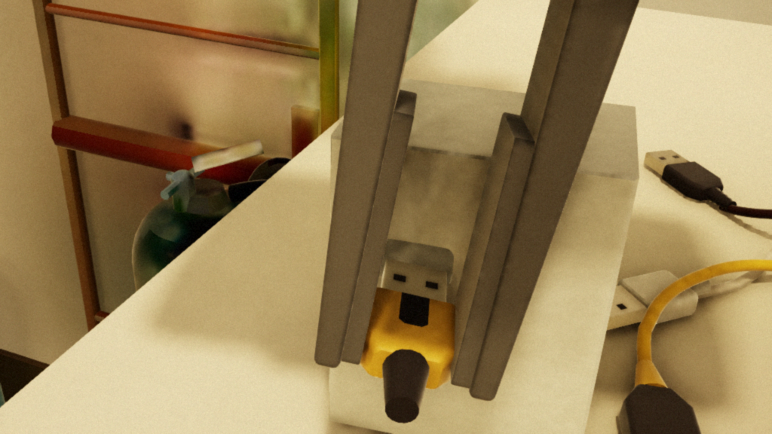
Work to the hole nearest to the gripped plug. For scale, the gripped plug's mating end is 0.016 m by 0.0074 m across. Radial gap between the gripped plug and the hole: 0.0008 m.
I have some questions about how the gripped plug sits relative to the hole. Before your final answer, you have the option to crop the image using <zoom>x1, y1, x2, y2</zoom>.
<zoom>250, 134, 550, 434</zoom>
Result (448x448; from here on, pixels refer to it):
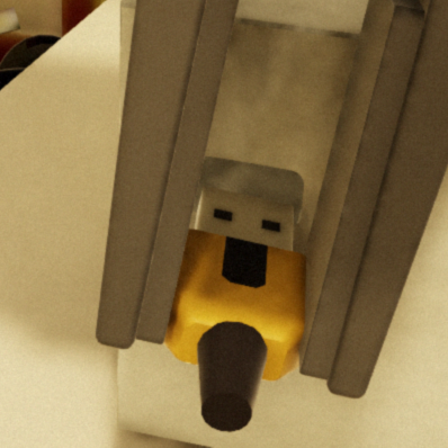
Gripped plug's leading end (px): [245, 209]
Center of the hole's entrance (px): [236, 190]
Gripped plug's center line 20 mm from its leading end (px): [236, 300]
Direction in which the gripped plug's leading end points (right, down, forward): [0.08, -0.47, 0.88]
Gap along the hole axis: 2.9 mm
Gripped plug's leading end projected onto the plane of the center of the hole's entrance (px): [249, 197]
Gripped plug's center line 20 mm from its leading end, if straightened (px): [209, 300]

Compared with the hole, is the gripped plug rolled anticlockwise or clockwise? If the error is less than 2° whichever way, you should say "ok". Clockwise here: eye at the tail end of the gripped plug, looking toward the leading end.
Clockwise

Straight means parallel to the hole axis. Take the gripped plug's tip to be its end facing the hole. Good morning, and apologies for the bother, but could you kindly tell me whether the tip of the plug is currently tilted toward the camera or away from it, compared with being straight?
Away

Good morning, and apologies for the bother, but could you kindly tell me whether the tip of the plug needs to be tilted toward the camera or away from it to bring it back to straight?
Toward

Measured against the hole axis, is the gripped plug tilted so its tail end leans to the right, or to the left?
Right

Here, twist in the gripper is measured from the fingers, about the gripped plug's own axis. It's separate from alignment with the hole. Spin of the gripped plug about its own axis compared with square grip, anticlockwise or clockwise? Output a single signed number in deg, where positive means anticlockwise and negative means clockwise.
-1

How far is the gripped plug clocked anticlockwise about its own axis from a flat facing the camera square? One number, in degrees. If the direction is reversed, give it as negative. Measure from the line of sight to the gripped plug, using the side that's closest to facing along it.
-9
